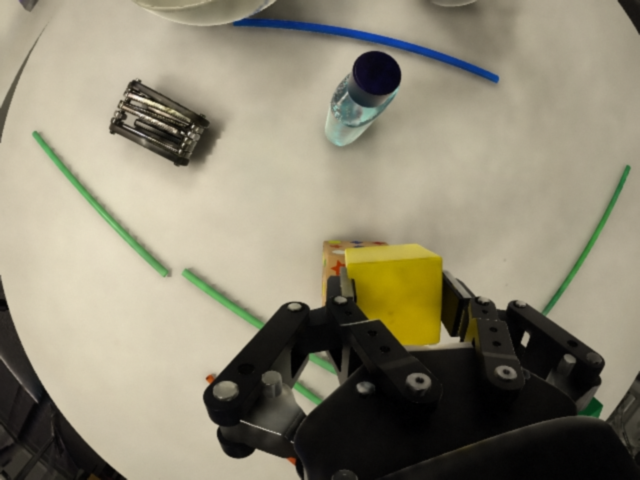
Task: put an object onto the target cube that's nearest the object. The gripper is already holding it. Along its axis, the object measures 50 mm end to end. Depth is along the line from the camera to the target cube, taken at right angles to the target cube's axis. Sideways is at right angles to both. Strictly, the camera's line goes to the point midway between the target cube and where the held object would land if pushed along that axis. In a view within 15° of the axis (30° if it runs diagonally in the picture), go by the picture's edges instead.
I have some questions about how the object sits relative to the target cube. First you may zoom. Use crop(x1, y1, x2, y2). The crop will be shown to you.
crop(280, 180, 490, 390)
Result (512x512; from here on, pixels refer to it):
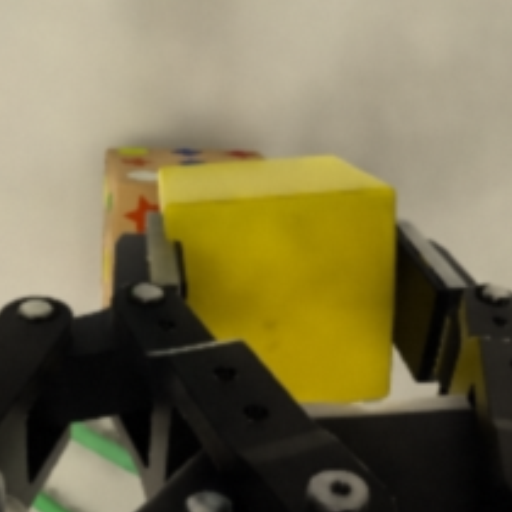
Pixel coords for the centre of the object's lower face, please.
(251, 247)
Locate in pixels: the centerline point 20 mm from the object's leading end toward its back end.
(263, 269)
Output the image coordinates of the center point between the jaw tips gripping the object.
(268, 251)
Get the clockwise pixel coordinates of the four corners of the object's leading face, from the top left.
(157, 166), (335, 153), (335, 321), (167, 336)
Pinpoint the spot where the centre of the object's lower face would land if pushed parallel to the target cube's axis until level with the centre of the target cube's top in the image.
(247, 242)
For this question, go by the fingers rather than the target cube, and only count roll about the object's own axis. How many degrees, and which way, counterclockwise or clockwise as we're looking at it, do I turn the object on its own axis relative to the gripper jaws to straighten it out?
5.8 degrees clockwise
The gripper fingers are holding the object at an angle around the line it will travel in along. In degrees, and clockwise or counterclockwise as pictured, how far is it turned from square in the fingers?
5.8 degrees, counterclockwise
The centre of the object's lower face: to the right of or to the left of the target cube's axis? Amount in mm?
16 mm right
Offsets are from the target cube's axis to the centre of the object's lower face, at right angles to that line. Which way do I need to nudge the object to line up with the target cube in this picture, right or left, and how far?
Left, 16 mm
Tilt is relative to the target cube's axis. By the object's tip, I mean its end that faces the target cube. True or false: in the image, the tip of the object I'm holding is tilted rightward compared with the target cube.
True
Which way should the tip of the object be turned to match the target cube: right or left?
Left
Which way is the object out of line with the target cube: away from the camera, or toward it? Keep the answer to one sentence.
It is out of line toward the camera.
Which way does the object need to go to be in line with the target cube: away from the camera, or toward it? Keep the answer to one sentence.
It needs to go away from the camera.
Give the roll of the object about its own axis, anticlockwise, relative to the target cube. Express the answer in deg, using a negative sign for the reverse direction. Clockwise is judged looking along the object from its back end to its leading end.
7.7
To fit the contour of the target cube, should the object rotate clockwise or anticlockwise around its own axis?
Clockwise
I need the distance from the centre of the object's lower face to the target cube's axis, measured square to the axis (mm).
16
